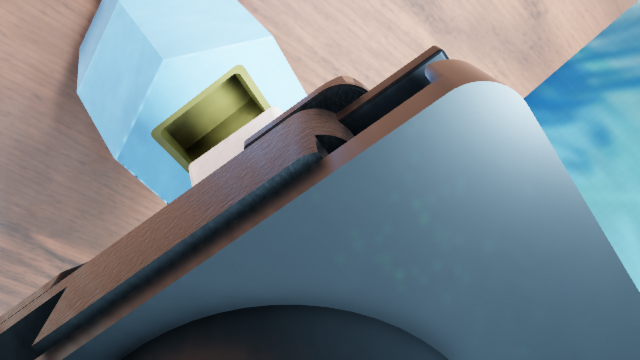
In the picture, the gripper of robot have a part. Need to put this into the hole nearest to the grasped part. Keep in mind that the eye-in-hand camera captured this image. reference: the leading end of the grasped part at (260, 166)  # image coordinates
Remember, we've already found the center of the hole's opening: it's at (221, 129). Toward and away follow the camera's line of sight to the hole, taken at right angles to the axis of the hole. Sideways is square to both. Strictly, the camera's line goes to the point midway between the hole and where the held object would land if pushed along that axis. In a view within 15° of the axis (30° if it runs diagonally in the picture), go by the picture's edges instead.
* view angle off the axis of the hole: 45°
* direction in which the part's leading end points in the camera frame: [-0.27, -0.61, 0.74]
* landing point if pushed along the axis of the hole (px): (212, 104)

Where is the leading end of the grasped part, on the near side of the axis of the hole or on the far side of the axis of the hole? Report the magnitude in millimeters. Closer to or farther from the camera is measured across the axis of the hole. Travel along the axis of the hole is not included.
11.1 mm to the near side

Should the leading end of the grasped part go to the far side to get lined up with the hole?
yes

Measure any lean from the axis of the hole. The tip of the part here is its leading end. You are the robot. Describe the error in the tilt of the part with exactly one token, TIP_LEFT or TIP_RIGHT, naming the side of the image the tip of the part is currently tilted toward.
TIP_RIGHT

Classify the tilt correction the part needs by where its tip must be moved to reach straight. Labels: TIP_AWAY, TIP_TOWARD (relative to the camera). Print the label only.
TIP_TOWARD

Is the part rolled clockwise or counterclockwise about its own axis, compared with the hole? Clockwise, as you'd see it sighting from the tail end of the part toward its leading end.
counterclockwise

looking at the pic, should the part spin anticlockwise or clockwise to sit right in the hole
clockwise
